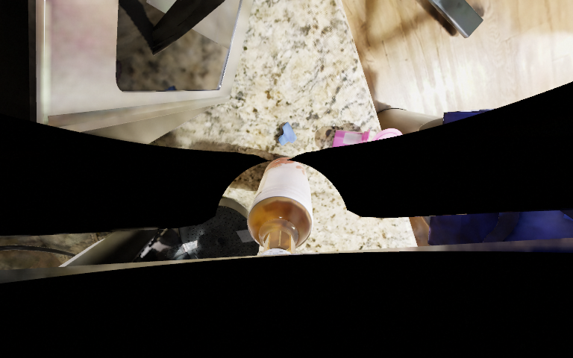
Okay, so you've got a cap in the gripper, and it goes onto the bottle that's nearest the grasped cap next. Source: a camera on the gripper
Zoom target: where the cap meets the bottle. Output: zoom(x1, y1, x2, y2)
zoom(220, 210, 320, 310)
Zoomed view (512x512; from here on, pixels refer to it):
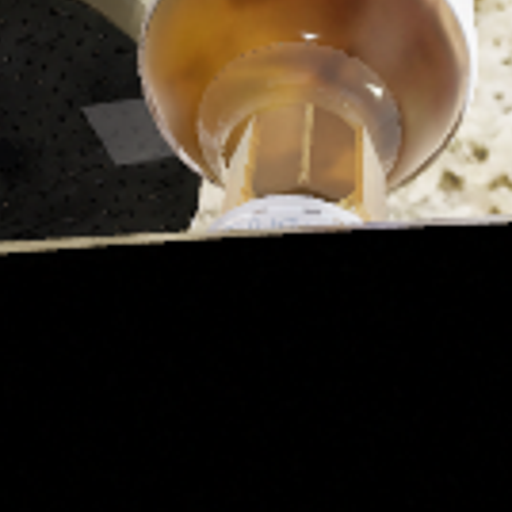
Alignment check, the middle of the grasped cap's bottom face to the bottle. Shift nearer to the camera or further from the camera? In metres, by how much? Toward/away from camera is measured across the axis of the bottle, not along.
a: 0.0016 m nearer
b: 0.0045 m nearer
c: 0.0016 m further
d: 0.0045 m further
d
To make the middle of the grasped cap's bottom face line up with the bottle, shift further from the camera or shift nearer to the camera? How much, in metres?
0.0045 m further
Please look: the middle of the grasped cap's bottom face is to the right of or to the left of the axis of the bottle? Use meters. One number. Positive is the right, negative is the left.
-0.0005
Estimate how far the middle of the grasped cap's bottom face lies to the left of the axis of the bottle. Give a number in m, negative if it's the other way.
0.0005
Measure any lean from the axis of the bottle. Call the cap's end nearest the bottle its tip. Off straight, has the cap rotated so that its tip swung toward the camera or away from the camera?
Away from the camera
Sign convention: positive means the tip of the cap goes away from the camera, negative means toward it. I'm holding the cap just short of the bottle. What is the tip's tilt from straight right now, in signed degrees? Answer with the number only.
4
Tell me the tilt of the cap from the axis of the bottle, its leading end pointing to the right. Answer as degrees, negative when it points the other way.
1
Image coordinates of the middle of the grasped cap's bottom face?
[292, 292]
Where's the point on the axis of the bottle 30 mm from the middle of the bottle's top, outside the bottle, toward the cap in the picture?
[286, 394]
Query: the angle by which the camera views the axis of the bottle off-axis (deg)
37
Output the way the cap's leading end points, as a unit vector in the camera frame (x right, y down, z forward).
[0.03, -0.26, 0.97]
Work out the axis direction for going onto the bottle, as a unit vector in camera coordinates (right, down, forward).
[0.03, -0.33, 0.94]
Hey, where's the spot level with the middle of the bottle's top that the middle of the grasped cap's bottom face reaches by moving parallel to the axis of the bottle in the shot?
[298, 225]
